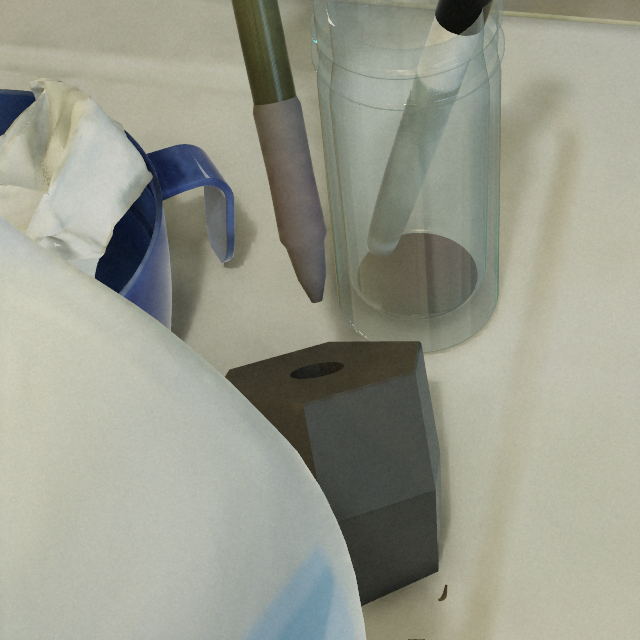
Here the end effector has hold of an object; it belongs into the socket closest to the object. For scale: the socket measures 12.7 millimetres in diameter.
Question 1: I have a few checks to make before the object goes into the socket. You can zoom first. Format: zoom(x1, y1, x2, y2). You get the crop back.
zoom(130, 130, 480, 480)
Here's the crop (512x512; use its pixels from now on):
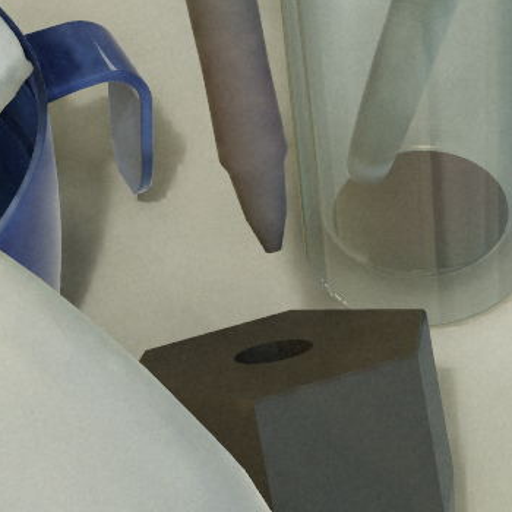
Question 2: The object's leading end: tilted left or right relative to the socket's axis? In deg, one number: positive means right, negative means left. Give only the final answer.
1
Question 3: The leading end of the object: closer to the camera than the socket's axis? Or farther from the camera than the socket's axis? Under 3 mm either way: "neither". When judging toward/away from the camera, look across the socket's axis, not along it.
Farther
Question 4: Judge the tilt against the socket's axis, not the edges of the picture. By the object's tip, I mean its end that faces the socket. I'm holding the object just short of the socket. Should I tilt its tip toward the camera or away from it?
Toward the camera.
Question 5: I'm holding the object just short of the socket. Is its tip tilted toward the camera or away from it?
Away from the camera.
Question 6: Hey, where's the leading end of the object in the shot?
[273, 250]
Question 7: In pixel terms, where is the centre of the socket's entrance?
[273, 351]
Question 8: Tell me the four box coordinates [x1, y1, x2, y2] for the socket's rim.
[234, 339, 313, 363]
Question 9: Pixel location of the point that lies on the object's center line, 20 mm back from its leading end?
[248, 130]
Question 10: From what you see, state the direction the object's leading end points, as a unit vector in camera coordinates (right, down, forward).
[0.20, 0.94, 0.27]
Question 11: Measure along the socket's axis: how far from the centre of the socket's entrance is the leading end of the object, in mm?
15 mm
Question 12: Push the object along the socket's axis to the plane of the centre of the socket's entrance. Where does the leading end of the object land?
[289, 338]
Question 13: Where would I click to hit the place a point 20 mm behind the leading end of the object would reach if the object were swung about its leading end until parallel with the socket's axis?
[250, 128]
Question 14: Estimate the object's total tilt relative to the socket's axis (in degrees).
4
